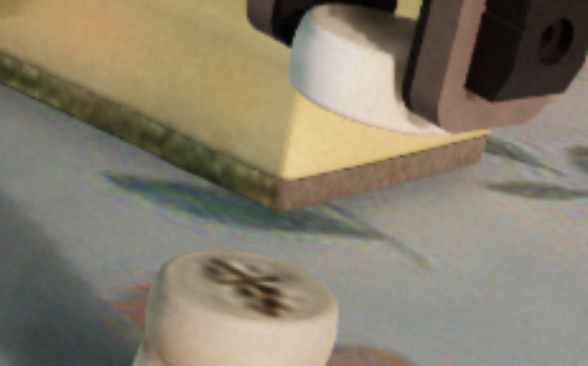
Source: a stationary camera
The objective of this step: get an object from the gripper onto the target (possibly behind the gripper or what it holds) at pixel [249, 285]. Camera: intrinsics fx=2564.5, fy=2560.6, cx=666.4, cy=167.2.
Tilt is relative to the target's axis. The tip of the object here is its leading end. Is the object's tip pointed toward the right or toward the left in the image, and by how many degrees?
Toward the left, 3°

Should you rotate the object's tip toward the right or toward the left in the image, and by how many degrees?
Toward the right, 3°

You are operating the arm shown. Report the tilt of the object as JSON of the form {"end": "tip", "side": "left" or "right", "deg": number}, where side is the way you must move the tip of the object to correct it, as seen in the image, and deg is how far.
{"end": "tip", "side": "right", "deg": 3}

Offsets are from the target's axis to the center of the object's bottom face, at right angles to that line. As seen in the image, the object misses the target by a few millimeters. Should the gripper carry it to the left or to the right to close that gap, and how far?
To the left, 10.6 mm

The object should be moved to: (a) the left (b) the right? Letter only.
a

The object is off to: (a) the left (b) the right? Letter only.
b

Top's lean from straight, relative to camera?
3° away from the camera.

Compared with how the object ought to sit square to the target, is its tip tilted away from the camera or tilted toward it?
Toward it

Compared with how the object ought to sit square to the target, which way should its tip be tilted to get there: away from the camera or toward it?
Away from the camera

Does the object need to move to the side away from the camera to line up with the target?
No

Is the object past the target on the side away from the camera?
Yes
